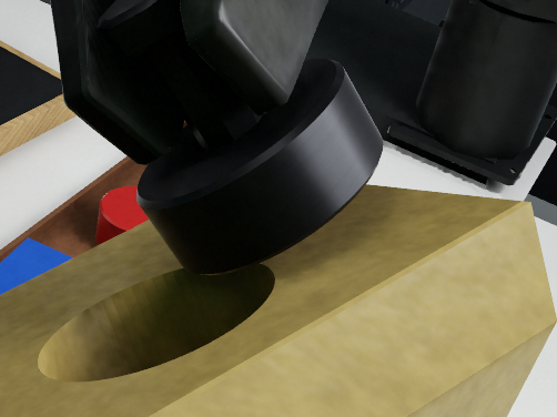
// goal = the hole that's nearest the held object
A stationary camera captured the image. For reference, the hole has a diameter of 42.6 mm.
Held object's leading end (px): [280, 202]
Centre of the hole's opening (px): [155, 317]
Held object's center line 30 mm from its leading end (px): [190, 57]
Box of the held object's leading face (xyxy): [182, 131, 385, 278]
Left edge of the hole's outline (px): [37, 360]
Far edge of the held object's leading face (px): [260, 170]
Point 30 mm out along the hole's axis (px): [87, 148]
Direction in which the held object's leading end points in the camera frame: [0.52, 0.71, 0.48]
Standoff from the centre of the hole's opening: 6.4 mm
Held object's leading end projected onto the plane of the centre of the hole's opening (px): [291, 235]
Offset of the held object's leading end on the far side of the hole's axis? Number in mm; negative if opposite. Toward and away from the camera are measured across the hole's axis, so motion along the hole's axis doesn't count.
+16.3
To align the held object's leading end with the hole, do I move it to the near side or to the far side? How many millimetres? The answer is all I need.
Near side, 16.3 mm
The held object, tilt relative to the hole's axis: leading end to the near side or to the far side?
Far side
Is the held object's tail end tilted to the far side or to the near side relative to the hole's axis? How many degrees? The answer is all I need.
Near side, 4°
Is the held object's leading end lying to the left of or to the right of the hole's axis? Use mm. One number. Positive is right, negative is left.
+27.3
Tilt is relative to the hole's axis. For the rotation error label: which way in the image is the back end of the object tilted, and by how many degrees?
Left, 13°
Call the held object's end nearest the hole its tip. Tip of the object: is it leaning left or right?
Right.
